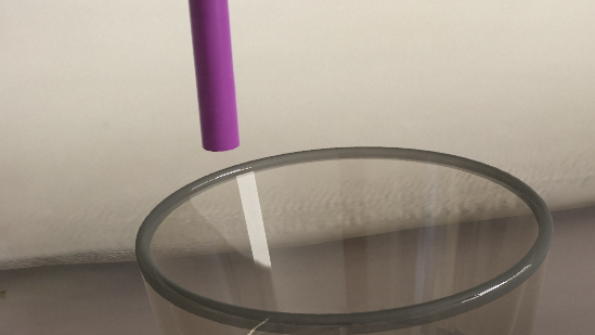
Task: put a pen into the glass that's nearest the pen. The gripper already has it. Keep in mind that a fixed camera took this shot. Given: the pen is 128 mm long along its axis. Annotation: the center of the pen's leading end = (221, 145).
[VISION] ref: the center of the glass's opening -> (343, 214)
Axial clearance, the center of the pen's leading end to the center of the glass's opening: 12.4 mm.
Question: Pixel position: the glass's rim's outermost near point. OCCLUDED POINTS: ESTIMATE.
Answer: (365, 310)
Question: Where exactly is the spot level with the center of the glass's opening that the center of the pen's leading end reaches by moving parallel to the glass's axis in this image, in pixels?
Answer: (226, 196)
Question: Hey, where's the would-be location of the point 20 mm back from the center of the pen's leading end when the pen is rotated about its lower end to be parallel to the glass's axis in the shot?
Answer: (212, 58)
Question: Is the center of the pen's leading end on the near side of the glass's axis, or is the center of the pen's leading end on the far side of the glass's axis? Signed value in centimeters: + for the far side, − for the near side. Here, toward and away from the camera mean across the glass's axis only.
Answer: 1.6
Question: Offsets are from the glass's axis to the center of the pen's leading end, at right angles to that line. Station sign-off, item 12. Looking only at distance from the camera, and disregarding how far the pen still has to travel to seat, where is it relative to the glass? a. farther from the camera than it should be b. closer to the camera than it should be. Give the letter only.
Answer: a
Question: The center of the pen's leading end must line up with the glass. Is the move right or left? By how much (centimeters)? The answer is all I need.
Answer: 2.5 cm right
